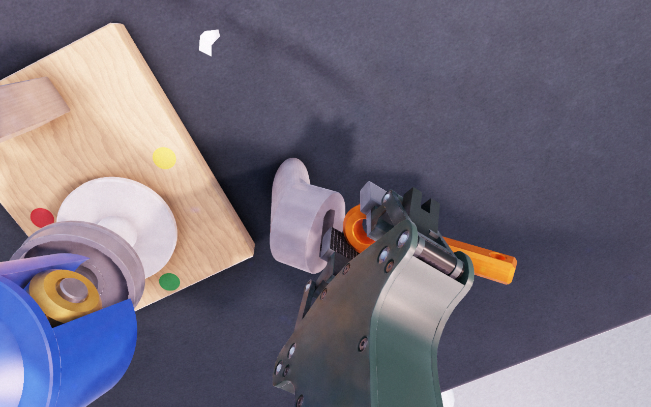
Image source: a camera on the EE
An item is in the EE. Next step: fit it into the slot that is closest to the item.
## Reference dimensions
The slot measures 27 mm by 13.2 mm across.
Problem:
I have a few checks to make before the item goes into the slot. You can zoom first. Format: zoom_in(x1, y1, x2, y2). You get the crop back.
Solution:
zoom_in(300, 100, 550, 350)
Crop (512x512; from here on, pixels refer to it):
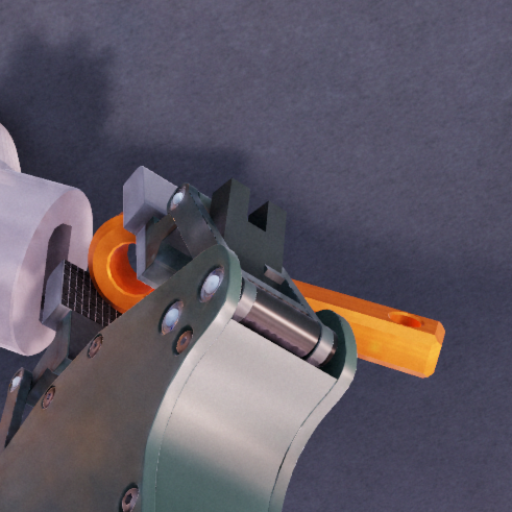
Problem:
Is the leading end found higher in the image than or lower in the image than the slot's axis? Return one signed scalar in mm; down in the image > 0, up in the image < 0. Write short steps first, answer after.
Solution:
Leading end at (94, 248), slot at (55, 272)
Gap along the axis ≈ 9.8 mm
Pushed straight in, it lands at (59, 237)
Its miss has a component of 34.8 px up in the image
Scale that way ≈ 3.96 px/mm
Offset = 34.8 / 3.96 = 8.8 mm
Final answer: -8.8
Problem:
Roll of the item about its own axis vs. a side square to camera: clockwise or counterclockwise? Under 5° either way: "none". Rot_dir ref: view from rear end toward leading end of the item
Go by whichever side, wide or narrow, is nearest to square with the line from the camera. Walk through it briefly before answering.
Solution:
Across its leading end, its midline runs from (91, 270) to (97, 225)
Square to the camera, that would run from (87, 271) to (101, 224)
So it's rolled about 22° counterclockwise
Final answer: counterclockwise
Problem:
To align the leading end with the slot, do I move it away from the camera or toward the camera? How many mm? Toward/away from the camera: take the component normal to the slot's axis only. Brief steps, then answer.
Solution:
Leading end at (94, 248), slot at (55, 272)
Gap along the axis ≈ 9.8 mm
Pushed straight in, it lands at (59, 237)
Its miss has a component of 6.9 px toward the camera
Scale that way ≈ 1.48 px/mm
Offset = 6.9 / 1.48 = 4.7 mm
Final answer: away, 4.7 mm
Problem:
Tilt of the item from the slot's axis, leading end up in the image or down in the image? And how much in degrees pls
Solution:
0°
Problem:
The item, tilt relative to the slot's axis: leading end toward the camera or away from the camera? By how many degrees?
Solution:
away, 1°
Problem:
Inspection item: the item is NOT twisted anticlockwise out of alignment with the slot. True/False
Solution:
True
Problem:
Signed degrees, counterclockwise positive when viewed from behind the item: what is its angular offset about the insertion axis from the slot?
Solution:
-2
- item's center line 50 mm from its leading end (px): (294, 307)
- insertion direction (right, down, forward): [-0.88, -0.26, 0.39]
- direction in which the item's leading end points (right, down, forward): [-0.88, -0.25, 0.41]
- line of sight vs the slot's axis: 68°
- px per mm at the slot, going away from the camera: 1.5
